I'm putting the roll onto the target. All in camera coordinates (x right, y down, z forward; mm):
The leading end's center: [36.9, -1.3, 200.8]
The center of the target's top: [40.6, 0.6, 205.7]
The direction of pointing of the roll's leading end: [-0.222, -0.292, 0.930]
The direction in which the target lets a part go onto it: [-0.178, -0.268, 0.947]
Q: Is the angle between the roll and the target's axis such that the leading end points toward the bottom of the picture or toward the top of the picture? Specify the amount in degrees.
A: 2° up
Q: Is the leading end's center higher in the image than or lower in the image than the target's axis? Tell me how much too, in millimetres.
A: 3.2 mm higher
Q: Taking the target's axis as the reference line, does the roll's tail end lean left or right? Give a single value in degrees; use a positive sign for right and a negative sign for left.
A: +3
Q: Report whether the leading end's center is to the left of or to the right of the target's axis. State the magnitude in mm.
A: 4.3 mm left
